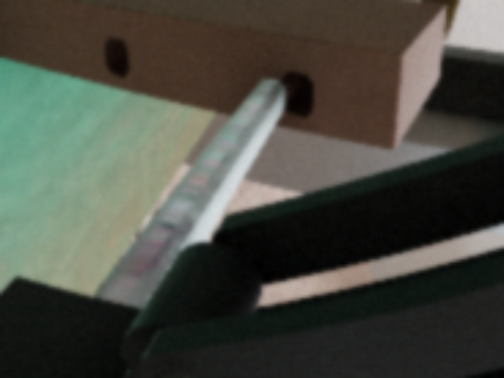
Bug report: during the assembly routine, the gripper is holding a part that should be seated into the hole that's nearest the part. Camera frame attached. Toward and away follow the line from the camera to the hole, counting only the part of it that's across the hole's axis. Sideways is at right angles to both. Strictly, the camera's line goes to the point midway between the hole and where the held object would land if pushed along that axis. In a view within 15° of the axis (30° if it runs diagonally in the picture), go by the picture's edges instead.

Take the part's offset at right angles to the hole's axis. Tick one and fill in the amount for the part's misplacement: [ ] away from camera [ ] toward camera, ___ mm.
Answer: Away from camera, 3.5 mm
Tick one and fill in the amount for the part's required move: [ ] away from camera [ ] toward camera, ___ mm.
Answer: Toward camera, 3.5 mm
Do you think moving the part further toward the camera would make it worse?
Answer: No
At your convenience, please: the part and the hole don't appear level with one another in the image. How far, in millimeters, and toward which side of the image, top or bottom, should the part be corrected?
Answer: Toward the bottom, 3.6 mm
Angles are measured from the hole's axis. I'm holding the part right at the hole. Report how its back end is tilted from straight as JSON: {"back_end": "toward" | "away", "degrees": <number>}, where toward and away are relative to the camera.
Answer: {"back_end": "toward", "degrees": 11}
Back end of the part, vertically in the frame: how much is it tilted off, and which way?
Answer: 7°, down
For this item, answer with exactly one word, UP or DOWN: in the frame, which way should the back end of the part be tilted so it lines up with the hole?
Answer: UP
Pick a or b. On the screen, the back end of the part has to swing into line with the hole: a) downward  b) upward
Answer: b
